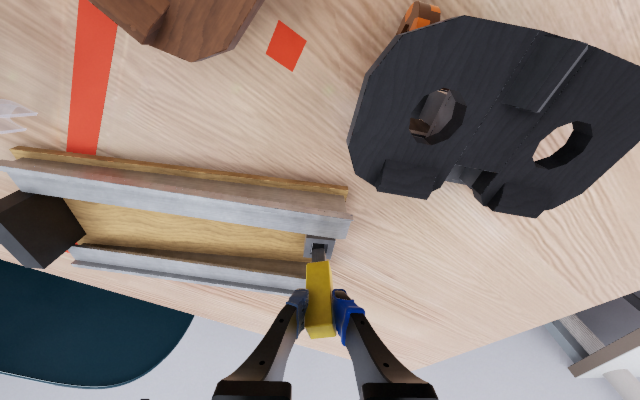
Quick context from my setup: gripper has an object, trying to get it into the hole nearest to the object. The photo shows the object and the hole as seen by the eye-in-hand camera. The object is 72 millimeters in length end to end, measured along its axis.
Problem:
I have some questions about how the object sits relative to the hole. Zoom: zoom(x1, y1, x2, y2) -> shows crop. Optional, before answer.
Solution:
zoom(250, 230, 350, 330)
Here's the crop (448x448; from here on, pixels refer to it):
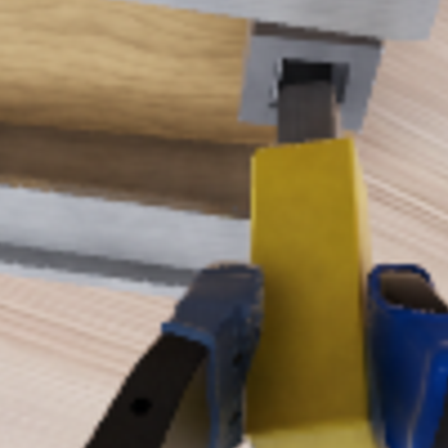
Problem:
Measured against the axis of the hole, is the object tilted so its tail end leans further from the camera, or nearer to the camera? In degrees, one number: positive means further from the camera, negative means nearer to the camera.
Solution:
0
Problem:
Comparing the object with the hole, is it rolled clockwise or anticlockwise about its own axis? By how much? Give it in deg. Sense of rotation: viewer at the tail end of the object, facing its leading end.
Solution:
Can't tell exactly from this view: probably between 1 deg clockwise and 28 deg anticlockwise. A closer look or another angle would help.
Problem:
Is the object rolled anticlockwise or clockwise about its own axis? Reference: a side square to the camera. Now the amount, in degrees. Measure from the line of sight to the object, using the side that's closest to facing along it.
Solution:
Unclear from this view: somewhere between 5 deg clockwise and 24 deg anticlockwise. A closer look or another angle would help.
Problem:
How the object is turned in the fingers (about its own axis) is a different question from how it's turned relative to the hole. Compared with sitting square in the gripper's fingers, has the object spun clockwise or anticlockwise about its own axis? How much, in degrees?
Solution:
Unclear from this view: somewhere between 1 deg clockwise and 28 deg anticlockwise. I'd look again from closer, or from another side.
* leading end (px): (309, 97)
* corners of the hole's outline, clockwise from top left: (278, 59), (348, 66), (337, 112), (270, 106)
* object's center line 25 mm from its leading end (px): (311, 197)
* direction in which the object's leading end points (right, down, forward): [-0.02, -0.59, 0.81]
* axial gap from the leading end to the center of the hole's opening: 2.8 mm
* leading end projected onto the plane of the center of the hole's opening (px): (309, 87)
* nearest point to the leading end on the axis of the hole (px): (309, 96)
